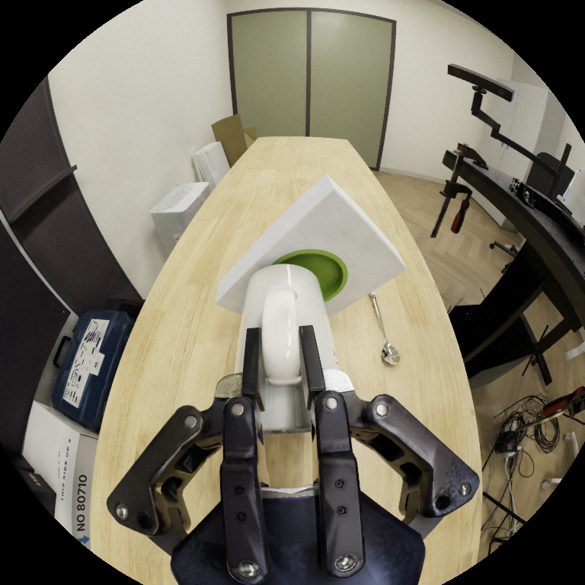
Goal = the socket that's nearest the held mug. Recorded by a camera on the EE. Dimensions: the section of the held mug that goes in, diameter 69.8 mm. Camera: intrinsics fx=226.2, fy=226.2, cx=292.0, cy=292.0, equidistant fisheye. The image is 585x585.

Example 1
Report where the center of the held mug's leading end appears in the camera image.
[283, 287]
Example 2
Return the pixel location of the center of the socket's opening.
[306, 281]
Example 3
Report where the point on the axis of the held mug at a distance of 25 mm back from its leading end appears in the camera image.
[284, 310]
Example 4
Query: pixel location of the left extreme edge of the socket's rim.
[269, 286]
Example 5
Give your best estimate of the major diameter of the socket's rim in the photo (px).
75
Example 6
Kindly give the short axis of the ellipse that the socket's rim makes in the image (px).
50
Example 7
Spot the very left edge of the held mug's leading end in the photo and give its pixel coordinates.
[248, 291]
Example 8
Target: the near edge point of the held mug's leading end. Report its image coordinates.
[278, 262]
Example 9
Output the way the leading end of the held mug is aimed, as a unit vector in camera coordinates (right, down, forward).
[-0.06, -0.80, 0.60]
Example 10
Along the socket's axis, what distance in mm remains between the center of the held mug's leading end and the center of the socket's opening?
2.2 mm
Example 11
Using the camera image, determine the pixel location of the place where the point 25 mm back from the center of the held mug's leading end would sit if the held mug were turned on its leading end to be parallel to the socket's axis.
[284, 309]
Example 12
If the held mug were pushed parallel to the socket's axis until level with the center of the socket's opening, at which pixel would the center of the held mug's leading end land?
[283, 286]
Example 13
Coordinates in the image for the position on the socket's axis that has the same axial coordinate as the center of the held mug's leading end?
[306, 283]
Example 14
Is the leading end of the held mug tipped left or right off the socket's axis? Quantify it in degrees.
1° right
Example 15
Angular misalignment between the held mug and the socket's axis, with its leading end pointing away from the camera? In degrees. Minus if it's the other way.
-2
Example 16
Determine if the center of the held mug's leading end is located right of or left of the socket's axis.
left
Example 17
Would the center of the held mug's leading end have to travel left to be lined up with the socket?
no
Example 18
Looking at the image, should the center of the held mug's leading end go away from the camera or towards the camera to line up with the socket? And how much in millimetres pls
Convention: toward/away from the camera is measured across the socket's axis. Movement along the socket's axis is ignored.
2.3 mm towards
